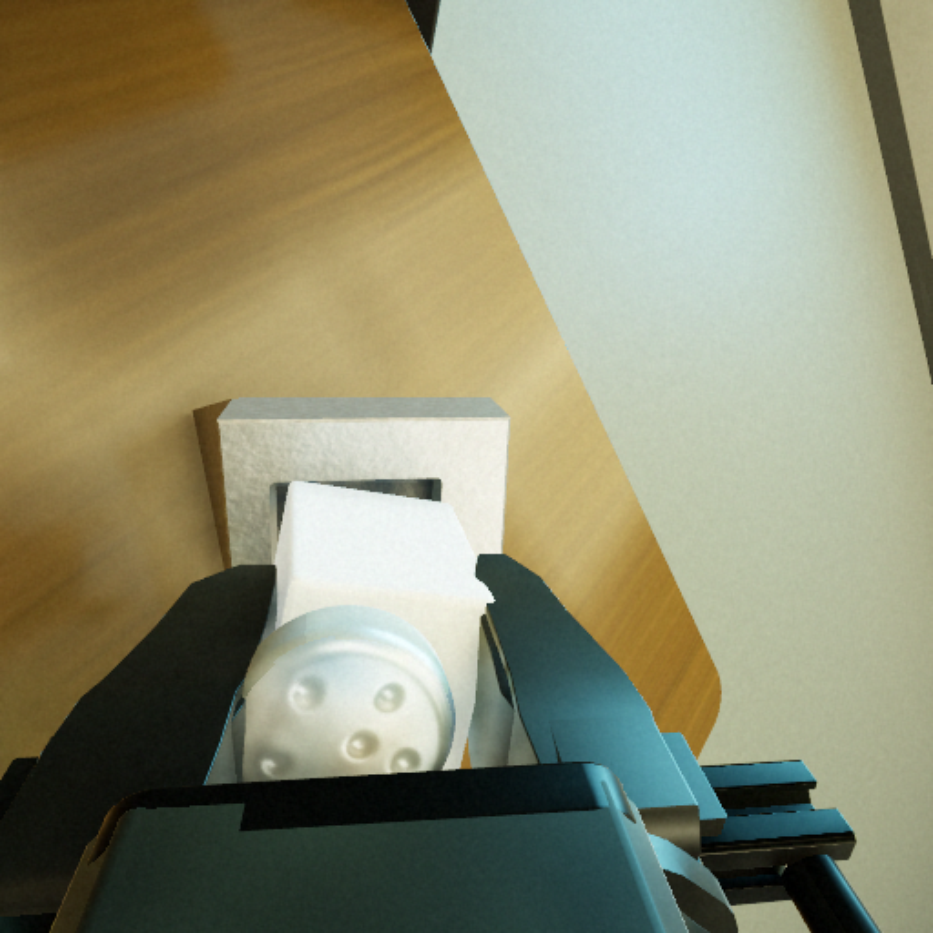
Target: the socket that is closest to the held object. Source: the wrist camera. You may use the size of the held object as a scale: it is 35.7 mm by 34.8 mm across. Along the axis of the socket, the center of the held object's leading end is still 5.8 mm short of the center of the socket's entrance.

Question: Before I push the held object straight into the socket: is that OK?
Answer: No. Tilt the held object's rear end 9 degrees further from the camera, pivoting on its leading end. Twist it 11 degrees anticlockwise, as seen from its rear end. Then push it straight in.
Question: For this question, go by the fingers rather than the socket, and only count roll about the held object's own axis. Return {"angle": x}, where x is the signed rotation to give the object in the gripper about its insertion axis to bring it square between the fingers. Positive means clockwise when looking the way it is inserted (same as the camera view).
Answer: {"angle": -9}
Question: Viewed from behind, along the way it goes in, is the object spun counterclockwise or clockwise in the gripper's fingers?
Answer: clockwise
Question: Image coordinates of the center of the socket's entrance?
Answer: (357, 557)
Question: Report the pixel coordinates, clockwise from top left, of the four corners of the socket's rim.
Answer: (264, 482), (441, 477), (438, 623), (274, 635)
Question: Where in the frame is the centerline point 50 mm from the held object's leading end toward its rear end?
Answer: (369, 679)
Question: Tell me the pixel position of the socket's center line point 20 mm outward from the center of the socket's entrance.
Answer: (359, 603)
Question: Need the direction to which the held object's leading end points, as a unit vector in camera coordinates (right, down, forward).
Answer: [-0.20, -0.15, 0.97]
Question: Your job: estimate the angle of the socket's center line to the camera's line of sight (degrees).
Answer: 26 degrees
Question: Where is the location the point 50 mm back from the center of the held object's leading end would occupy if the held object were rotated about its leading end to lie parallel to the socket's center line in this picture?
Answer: (366, 729)
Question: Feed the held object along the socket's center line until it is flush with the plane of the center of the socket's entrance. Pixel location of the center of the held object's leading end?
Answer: (357, 557)
